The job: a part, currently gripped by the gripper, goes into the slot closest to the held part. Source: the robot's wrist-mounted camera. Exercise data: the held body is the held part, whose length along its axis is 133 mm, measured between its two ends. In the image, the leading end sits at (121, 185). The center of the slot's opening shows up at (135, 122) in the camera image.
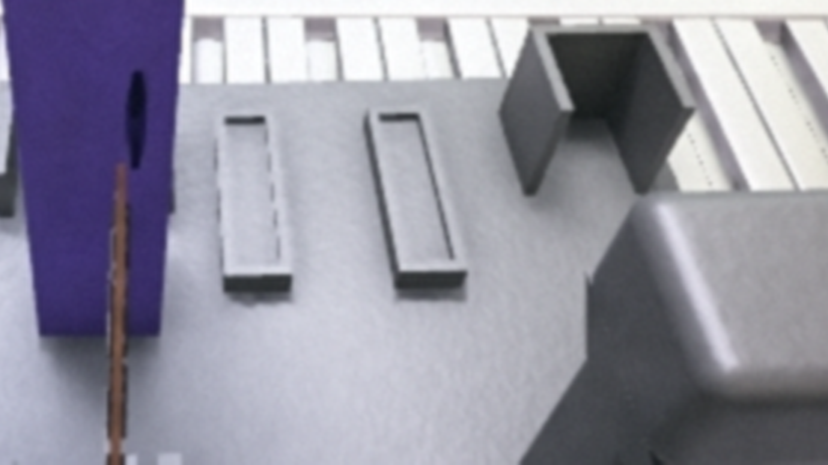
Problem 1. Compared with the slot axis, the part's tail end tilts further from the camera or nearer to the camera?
further
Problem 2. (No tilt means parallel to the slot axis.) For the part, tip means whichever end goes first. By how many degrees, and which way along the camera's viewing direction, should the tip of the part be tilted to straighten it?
21° away from the camera
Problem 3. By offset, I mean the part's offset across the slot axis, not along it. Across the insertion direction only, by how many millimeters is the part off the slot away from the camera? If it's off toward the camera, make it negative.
-2.8 mm
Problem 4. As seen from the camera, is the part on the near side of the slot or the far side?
near
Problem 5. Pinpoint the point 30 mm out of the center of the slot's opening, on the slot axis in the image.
(135, 255)
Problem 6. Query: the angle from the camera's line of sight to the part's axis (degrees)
76
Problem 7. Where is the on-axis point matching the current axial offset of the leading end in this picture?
(135, 194)
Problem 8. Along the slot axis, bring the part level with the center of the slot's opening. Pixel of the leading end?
(123, 113)
